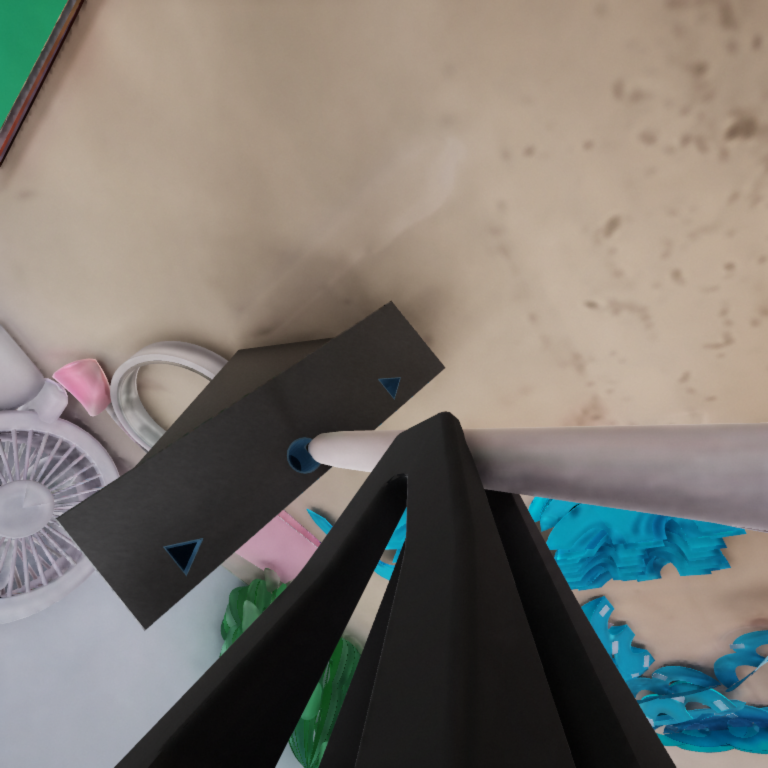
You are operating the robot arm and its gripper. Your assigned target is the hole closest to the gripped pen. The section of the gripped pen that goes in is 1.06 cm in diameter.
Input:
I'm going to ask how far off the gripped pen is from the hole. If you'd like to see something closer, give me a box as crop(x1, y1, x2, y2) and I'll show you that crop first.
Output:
crop(270, 380, 370, 480)
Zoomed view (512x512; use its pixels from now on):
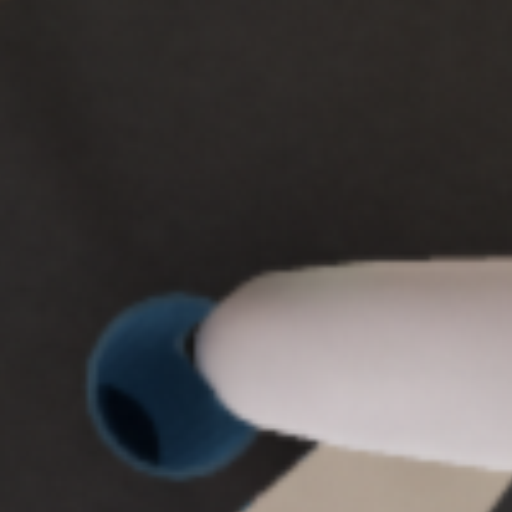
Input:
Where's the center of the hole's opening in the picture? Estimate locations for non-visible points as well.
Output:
(179, 385)
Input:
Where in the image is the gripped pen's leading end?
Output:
(182, 343)
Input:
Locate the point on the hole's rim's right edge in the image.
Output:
(262, 392)
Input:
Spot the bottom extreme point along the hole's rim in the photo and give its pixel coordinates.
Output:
(173, 470)
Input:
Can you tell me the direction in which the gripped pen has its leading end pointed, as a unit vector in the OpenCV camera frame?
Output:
[-0.52, 0.10, 0.85]
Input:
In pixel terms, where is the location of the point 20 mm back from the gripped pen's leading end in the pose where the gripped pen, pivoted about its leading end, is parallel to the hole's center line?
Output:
(269, 272)
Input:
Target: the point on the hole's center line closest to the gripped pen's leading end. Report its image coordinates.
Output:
(186, 379)
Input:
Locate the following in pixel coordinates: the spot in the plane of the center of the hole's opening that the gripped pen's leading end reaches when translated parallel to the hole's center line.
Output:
(175, 349)
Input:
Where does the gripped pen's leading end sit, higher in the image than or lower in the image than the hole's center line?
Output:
Higher
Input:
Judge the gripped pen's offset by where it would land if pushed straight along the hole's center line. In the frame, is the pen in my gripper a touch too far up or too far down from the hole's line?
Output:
up
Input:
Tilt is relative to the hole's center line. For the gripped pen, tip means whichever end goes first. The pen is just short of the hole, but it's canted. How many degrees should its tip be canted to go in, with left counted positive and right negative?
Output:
-7°
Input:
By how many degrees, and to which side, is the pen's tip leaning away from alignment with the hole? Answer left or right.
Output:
7 degrees, left
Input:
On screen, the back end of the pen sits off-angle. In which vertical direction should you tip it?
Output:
Up
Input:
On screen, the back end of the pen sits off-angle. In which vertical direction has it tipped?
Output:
Down
